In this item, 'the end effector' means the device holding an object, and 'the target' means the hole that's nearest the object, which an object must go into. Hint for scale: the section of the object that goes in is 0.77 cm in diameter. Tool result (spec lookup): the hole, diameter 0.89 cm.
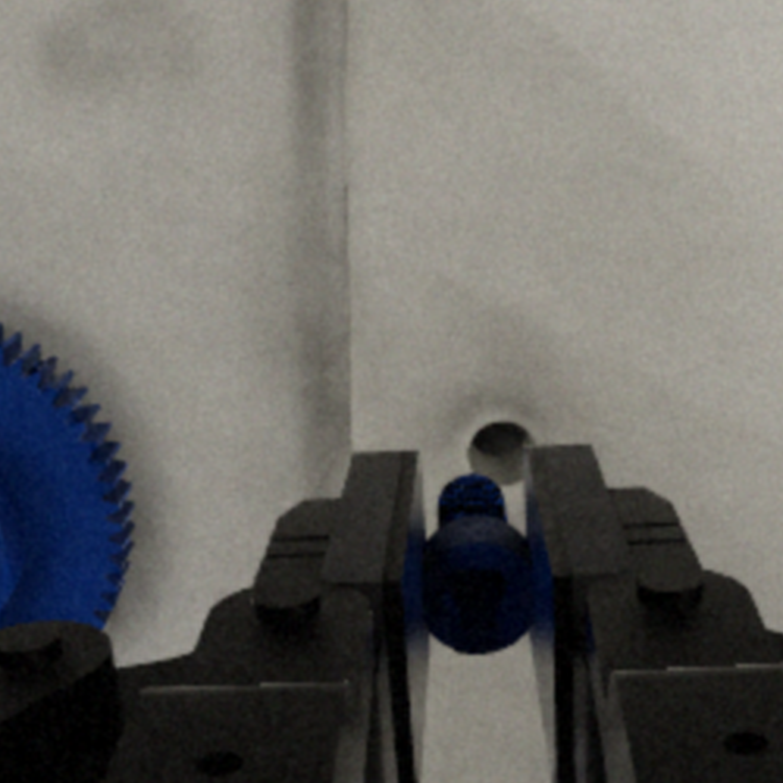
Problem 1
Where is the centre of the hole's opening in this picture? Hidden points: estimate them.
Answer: [502, 454]

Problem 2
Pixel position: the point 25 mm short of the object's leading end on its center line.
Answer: [478, 594]

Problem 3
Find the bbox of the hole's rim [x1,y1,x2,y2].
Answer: [468, 422, 535, 486]

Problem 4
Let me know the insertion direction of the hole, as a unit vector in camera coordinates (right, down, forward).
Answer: [-0.06, -0.36, 0.93]

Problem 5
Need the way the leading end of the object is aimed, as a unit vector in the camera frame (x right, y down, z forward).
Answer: [-0.05, -0.37, 0.93]

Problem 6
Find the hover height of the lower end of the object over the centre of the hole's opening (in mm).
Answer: 27.5 mm

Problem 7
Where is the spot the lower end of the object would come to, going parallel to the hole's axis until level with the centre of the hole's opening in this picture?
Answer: [464, 435]

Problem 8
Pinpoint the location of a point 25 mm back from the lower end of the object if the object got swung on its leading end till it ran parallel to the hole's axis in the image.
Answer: [479, 592]

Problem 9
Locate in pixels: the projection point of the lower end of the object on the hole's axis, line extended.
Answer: [514, 527]

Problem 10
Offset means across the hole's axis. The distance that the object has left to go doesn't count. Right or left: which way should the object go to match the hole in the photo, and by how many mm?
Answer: Right, 4.7 mm

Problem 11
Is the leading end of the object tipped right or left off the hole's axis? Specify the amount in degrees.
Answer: 0°

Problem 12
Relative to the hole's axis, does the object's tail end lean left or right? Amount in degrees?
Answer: 0°

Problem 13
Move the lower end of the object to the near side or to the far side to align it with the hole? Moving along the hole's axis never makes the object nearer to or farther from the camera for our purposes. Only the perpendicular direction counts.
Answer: far side

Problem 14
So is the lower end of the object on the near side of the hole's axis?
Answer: yes
